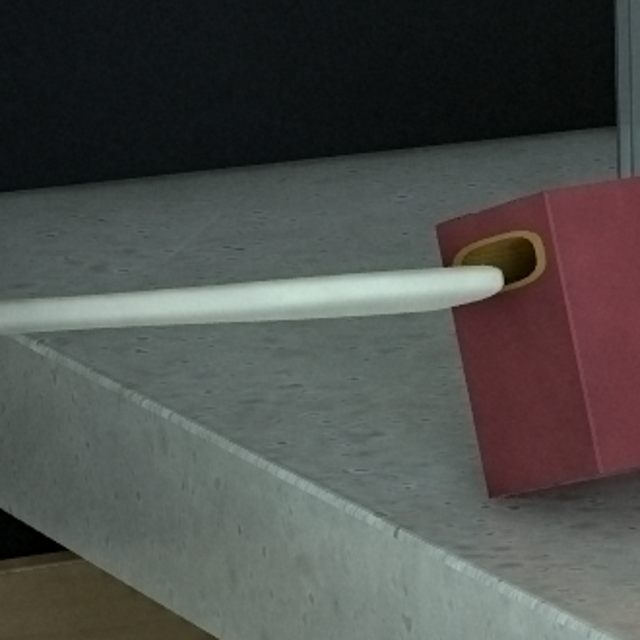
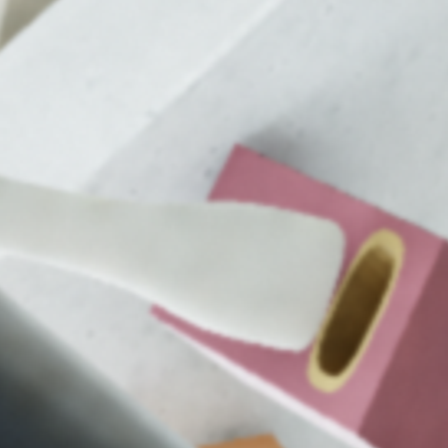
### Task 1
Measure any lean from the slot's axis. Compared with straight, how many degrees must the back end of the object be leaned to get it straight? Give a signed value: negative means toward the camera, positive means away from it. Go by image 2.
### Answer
+6°
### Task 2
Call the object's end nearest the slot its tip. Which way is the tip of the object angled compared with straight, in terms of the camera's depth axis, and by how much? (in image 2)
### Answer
Away from the camera, 6°
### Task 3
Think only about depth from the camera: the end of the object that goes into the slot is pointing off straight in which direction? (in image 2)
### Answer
Away from the camera
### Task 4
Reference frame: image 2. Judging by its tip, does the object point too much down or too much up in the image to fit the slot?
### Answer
up
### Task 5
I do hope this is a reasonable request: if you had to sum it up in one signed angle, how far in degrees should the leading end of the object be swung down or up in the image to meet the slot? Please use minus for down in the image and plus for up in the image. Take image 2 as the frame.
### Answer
-14°
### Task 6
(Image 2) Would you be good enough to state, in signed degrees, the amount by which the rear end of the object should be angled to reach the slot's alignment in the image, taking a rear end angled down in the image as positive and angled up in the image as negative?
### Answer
-14°
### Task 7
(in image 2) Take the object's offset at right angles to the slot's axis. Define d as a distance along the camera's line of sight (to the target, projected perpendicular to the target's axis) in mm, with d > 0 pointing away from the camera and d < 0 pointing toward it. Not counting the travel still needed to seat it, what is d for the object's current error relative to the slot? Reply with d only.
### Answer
3.0
